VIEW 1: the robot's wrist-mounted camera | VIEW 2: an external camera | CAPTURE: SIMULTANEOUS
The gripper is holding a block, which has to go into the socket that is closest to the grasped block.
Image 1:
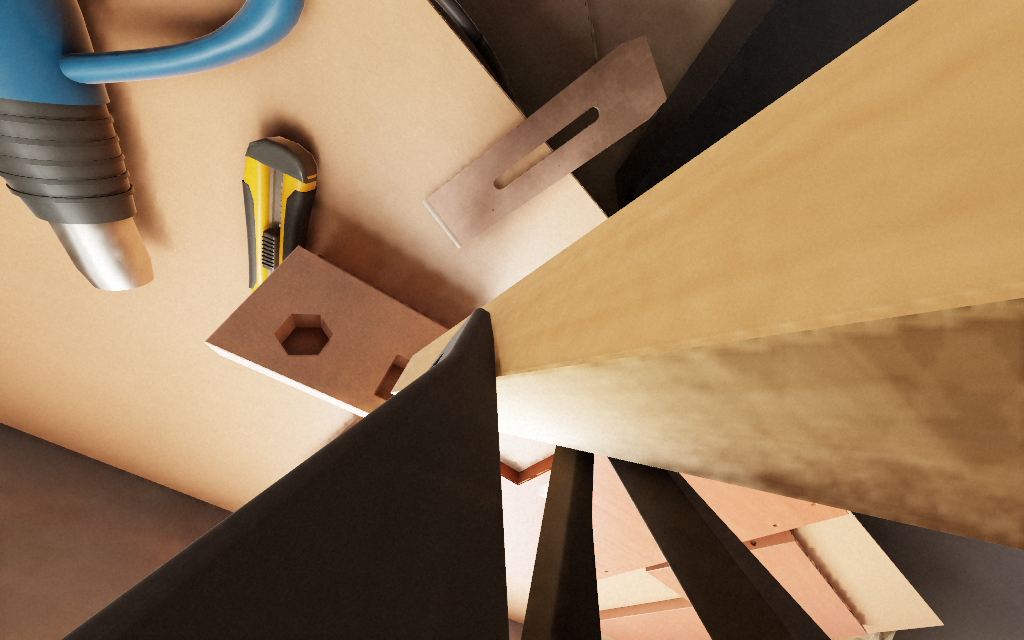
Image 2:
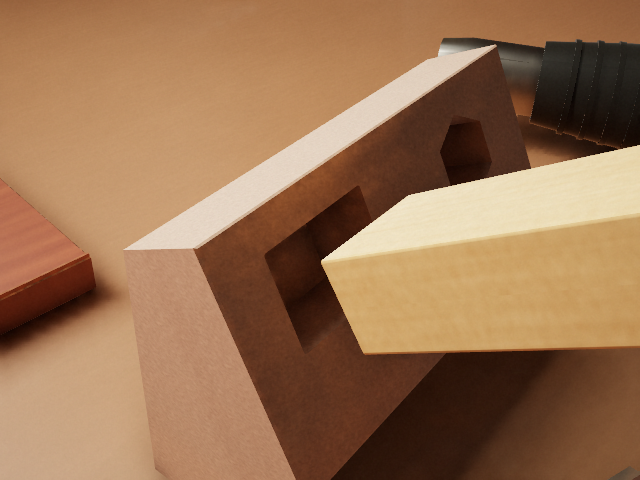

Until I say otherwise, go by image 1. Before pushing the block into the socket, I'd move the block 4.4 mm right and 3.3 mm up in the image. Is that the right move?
No. That move goes the wrong way. Swing the block's tail end 7 deg up in the image, pivoting on its leading end. Shift the block 4.4 mm left and 3.3 mm up in the image. Then slide it straight in.

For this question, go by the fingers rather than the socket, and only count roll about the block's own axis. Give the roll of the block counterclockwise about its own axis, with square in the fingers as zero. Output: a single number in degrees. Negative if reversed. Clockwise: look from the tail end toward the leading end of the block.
-1
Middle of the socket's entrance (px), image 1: [414, 387]
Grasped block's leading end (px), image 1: [428, 387]
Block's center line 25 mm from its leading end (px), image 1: [437, 386]
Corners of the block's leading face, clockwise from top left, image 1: [412, 355], [463, 382], [444, 419], [390, 392]
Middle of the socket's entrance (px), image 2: [333, 266]
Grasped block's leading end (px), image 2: [386, 271]
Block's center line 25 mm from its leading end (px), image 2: [462, 262]
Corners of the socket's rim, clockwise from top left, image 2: [263, 254], [358, 184], [392, 277], [305, 355]
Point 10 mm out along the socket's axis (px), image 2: [359, 266]
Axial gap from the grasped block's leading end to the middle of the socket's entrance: 24.2 mm
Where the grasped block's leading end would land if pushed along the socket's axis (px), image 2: [320, 271]
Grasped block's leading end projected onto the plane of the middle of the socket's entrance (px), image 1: [419, 392]
